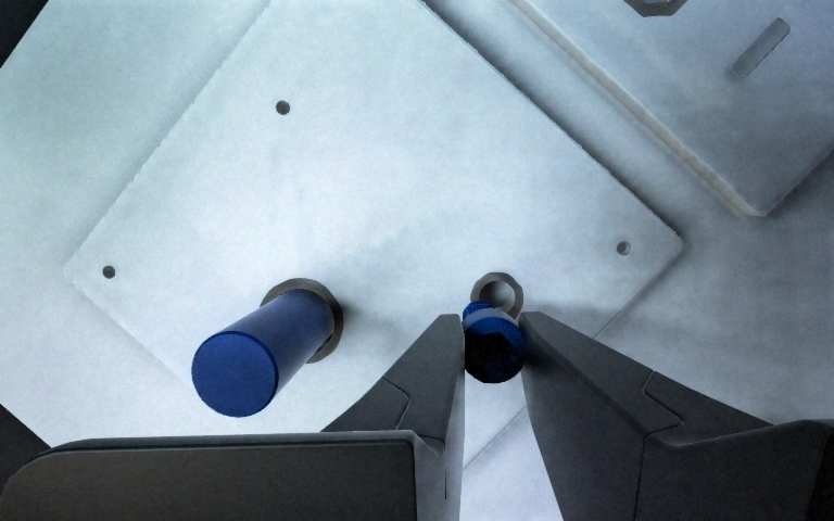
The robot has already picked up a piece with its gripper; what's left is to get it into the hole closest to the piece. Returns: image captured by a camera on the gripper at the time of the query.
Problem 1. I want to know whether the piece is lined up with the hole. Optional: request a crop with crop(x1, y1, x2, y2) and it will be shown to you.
crop(420, 260, 530, 370)
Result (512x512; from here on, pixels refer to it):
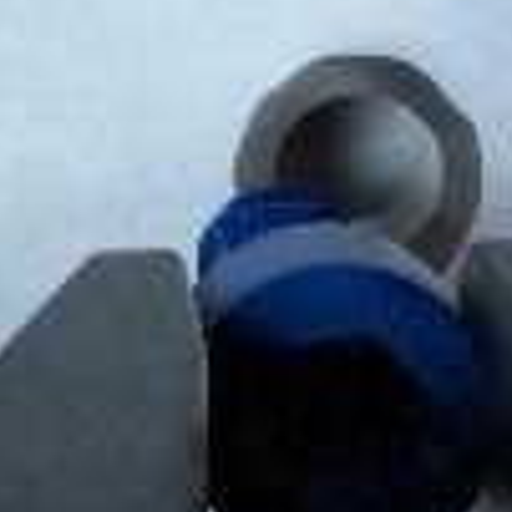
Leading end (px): (276, 263)
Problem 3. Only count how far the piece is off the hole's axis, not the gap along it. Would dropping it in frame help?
No
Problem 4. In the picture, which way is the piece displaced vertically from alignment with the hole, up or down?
Down
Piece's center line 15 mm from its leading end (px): (307, 337)
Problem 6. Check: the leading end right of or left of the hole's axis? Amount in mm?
Left, 4.3 mm
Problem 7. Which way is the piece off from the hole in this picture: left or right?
left
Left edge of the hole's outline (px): (272, 176)
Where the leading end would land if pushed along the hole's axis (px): (273, 246)
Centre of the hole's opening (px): (358, 177)
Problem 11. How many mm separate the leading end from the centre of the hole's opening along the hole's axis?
Unclear from nearly end-on: probably 1 to 15 mm. A side view would settle it.
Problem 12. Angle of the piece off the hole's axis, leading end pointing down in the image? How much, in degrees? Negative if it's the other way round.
0.5
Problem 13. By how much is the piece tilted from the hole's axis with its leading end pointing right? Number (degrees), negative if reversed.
-3.3
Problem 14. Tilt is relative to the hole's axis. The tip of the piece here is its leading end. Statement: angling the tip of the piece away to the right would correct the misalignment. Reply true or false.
true
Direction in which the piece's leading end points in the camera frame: [0.02, -0.12, 0.99]
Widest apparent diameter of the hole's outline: 172 px
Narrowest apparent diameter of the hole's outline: 166 px
